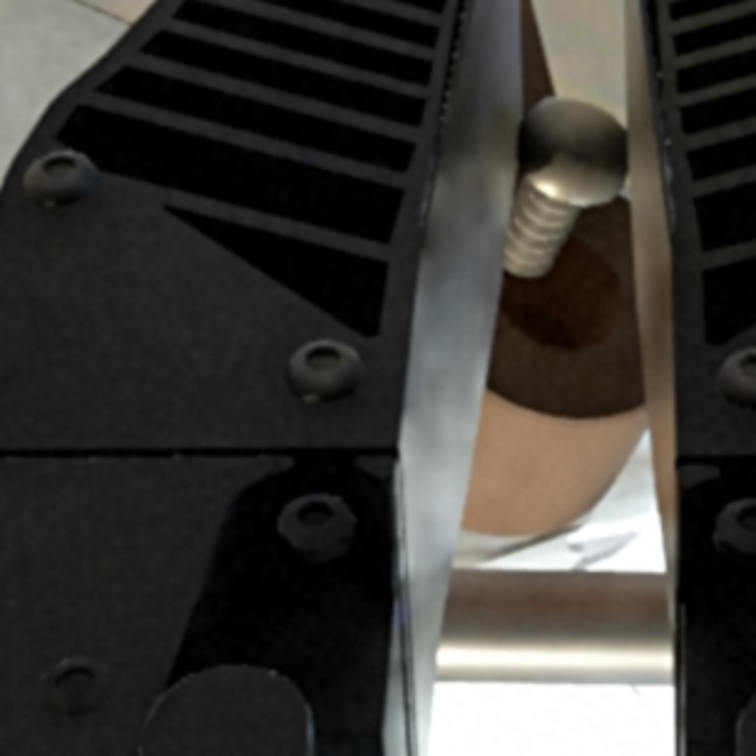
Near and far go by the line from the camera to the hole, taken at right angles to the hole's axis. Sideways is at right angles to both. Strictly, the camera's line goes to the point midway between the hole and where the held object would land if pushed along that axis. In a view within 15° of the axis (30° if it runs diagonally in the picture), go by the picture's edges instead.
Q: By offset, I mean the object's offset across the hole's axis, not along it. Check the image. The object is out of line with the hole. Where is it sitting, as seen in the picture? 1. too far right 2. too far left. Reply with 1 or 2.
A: 2
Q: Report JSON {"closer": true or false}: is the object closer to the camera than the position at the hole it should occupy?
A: {"closer": true}
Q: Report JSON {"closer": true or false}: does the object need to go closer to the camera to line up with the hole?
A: {"closer": false}
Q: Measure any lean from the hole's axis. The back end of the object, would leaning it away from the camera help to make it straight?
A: No
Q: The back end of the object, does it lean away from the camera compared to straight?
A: Yes
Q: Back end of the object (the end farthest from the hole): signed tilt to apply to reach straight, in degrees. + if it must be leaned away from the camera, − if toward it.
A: -4°
